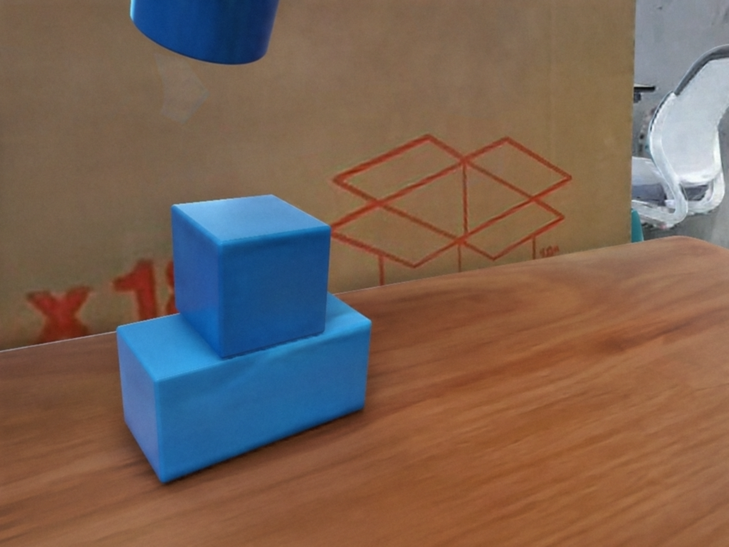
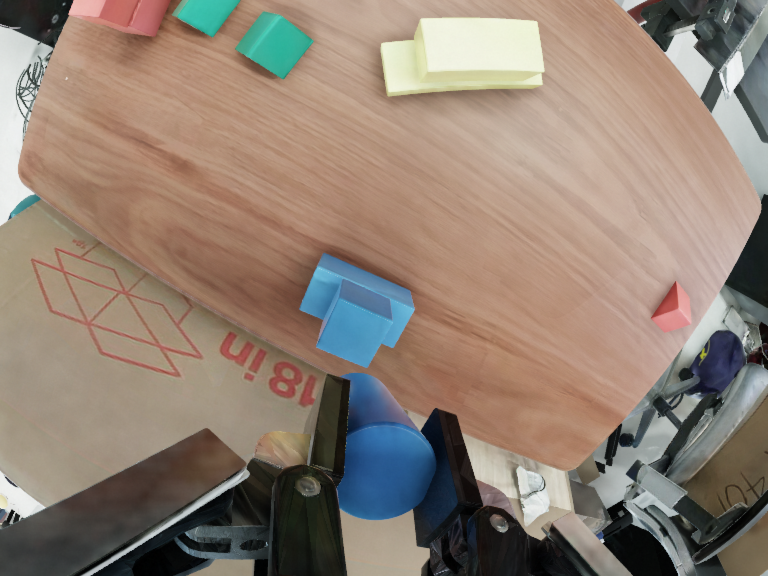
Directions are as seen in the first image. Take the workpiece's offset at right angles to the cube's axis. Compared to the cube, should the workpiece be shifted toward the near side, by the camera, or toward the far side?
Toward the near side, 5.9 mm.
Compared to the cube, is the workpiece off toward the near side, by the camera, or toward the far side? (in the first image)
Toward the far side, 5.9 mm.
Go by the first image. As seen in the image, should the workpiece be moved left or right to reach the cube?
Right
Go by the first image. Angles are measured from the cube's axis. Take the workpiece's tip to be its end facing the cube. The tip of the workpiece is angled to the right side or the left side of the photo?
It is angled to the left side.
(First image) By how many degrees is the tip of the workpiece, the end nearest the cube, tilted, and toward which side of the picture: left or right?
11.0° to the left
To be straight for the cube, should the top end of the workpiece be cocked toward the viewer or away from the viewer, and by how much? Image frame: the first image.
Away from the viewer, 21.0°
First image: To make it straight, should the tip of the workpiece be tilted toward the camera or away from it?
The tip should be tilted 21.0° toward the camera.
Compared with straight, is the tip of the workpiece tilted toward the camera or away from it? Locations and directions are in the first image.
The tip is tilted 21.0° away from the camera.
